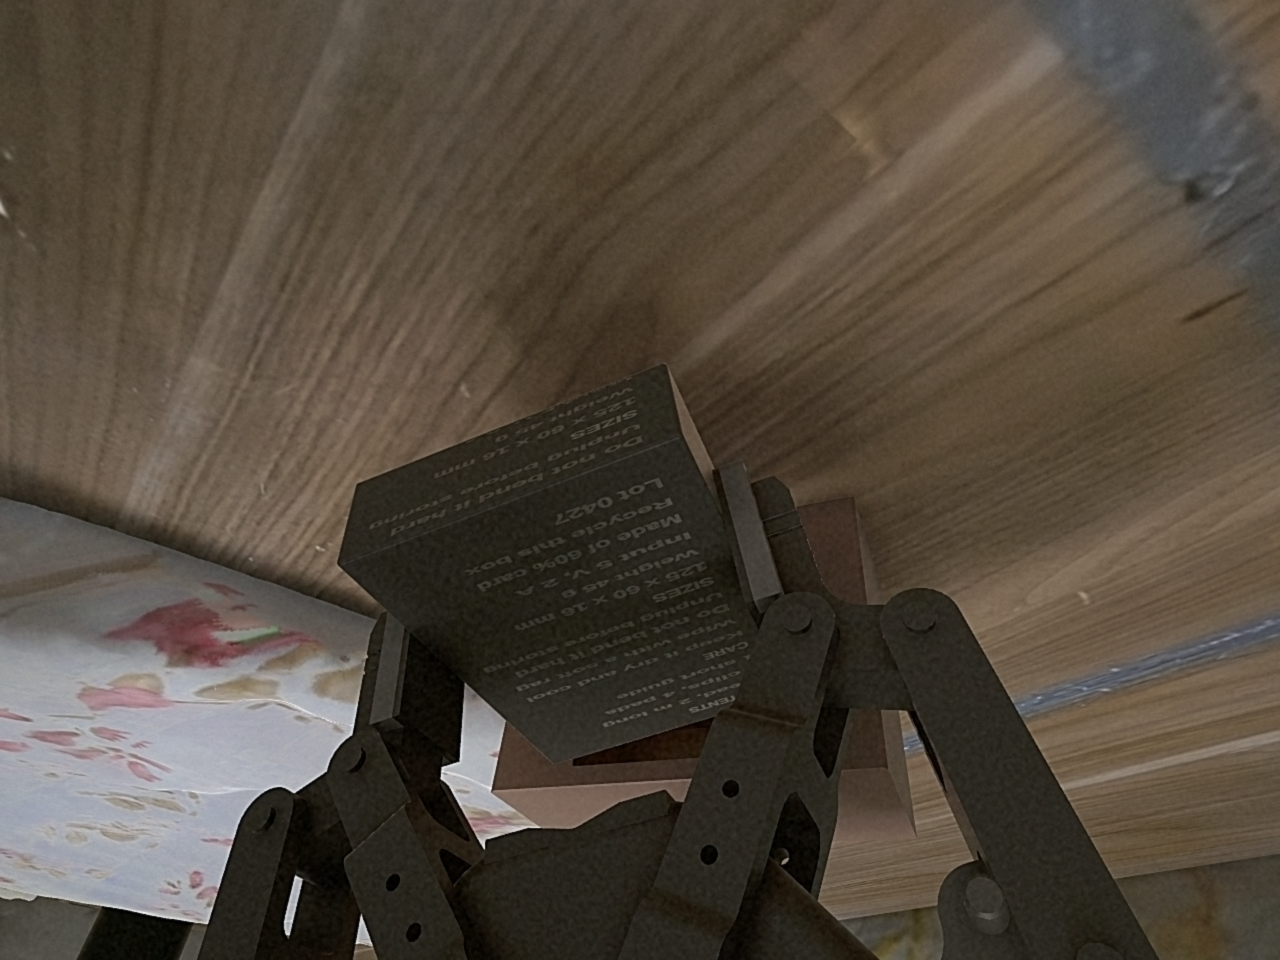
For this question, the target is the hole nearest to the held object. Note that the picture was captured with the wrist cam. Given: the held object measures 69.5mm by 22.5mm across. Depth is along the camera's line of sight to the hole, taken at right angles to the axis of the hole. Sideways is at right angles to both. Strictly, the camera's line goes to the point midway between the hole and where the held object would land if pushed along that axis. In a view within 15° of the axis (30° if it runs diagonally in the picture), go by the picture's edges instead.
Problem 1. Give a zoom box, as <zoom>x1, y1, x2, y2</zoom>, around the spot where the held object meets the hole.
<zoom>370, 270, 980, 880</zoom>
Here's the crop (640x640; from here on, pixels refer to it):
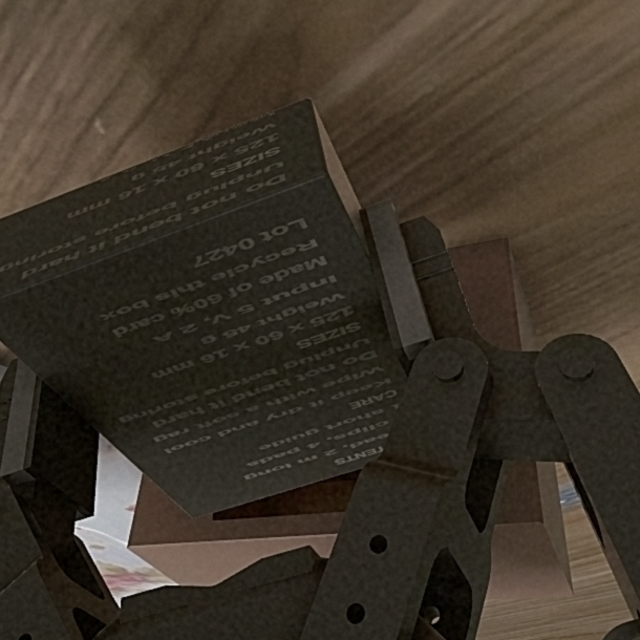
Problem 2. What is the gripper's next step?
Roll the held object 12 degrees clockwise, as seen from its tail end. Move the held object 2.0 mm farther from the camera. Then guide it straight in.
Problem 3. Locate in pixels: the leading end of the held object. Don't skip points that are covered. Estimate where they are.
(313, 441)
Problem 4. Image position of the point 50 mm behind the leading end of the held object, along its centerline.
(233, 331)
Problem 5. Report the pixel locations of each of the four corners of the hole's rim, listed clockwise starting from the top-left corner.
(223, 440), (461, 414), (467, 503), (211, 520)
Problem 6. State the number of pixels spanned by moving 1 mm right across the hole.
3.7
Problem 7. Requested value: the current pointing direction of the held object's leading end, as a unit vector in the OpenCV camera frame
[0.37, 0.65, 0.66]
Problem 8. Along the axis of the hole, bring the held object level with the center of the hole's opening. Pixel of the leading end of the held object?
(338, 473)
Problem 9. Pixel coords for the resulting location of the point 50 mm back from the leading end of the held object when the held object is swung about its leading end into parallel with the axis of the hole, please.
(231, 337)
